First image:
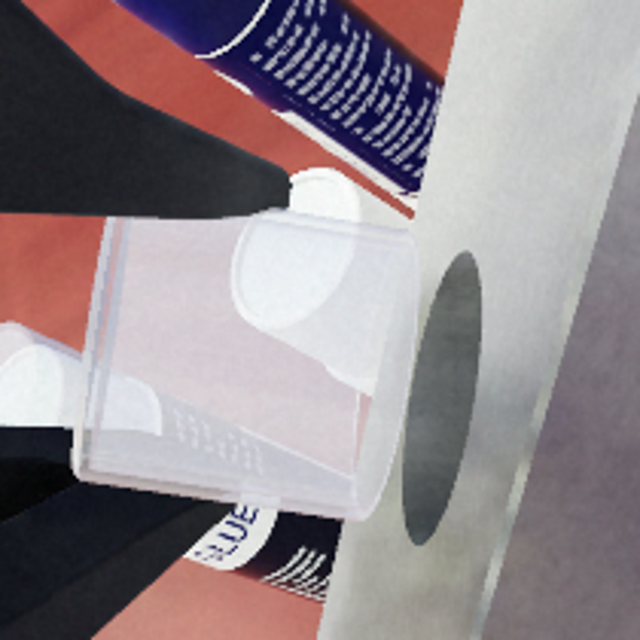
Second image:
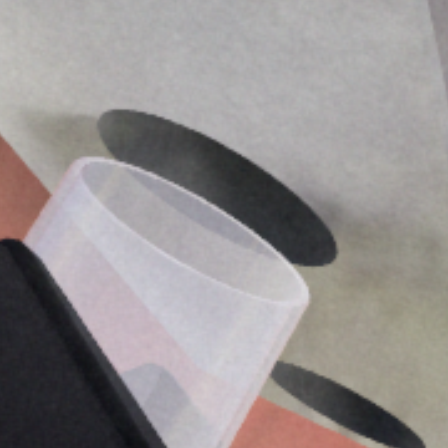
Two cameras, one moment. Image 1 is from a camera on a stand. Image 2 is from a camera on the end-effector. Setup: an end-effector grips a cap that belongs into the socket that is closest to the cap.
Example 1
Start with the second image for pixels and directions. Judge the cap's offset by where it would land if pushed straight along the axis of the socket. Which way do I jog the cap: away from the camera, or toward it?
away
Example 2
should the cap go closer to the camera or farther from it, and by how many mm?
farther from the camera, 1.6 mm
